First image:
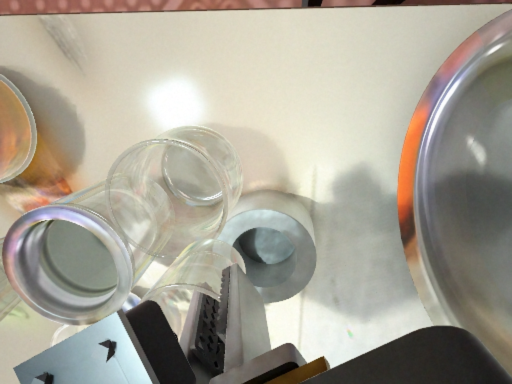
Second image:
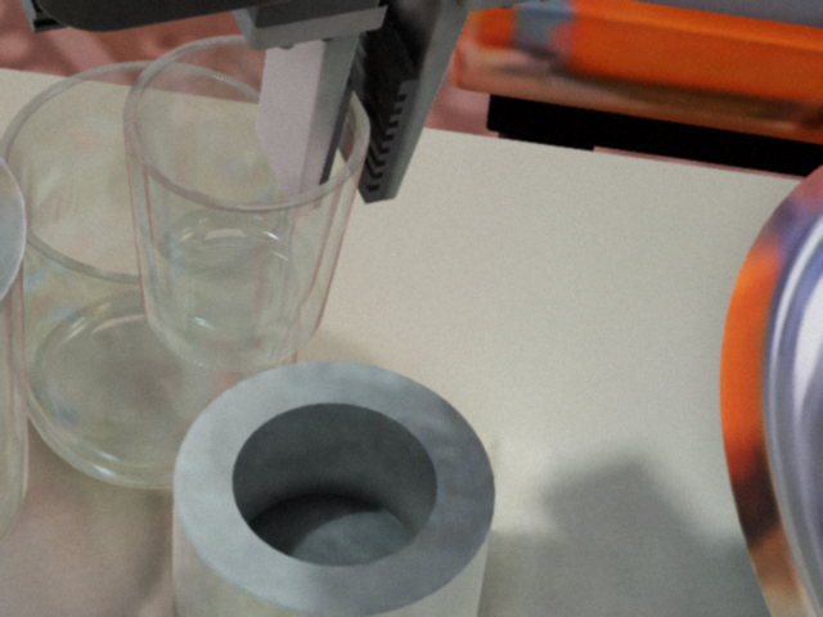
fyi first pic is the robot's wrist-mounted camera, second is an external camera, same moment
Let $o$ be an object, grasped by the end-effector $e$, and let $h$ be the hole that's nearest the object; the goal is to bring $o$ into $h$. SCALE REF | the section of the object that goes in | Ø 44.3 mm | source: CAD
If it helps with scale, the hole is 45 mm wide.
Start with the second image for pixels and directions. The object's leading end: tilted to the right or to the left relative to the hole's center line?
Left
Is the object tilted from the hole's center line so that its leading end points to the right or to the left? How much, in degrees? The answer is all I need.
2° left
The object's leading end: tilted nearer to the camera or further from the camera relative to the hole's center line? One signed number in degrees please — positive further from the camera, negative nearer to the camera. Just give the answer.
1
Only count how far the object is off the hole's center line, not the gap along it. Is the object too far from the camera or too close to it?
Too far from the camera, by 16 mm.
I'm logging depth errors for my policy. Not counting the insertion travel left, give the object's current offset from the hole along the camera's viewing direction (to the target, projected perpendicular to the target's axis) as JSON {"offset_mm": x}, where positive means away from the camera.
{"offset_mm": 16}
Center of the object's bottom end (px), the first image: [212, 268]
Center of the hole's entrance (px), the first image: [263, 258]
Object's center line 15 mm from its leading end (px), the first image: [206, 282]
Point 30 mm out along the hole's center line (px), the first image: [259, 281]
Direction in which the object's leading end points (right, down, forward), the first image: [0.07, -0.30, 0.95]
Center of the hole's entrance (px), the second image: [334, 482]
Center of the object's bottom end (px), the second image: [232, 305]
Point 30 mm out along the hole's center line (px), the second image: [342, 395]
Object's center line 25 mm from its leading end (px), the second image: [239, 225]
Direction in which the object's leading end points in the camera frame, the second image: [-0.10, 0.65, 0.75]
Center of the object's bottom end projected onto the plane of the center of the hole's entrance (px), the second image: [229, 421]
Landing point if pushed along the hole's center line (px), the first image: [225, 239]
